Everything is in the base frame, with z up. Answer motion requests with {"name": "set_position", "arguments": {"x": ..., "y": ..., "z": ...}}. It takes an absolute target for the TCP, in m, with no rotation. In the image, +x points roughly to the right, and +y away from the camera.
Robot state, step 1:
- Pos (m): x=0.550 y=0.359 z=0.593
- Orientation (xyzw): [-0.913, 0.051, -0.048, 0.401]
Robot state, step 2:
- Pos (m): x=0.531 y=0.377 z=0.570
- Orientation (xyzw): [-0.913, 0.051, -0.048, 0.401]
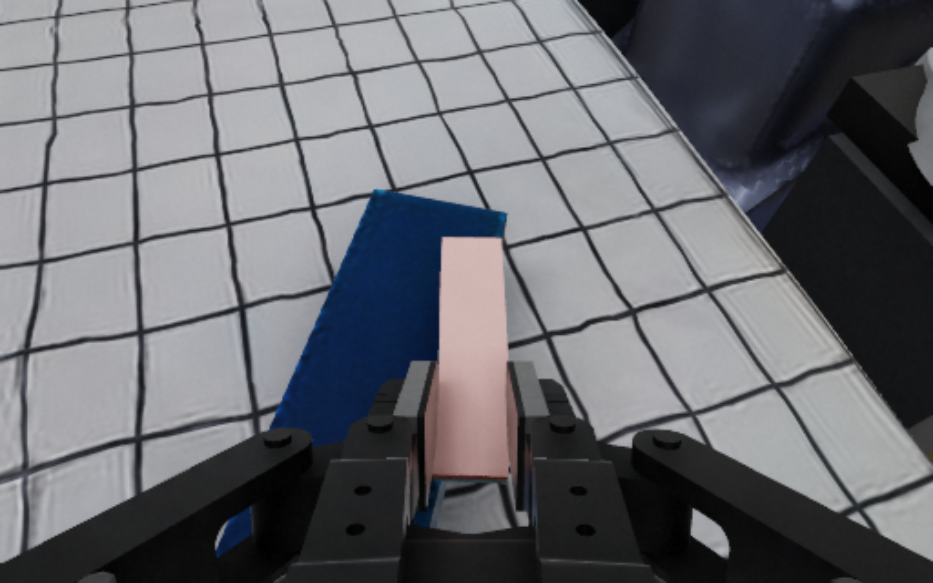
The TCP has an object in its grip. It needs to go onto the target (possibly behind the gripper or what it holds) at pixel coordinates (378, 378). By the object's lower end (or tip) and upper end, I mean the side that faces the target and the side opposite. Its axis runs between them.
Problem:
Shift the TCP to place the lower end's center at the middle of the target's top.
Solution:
{"name": "set_position", "arguments": {"x": 0.502, "y": 0.379, "z": 0.555}}
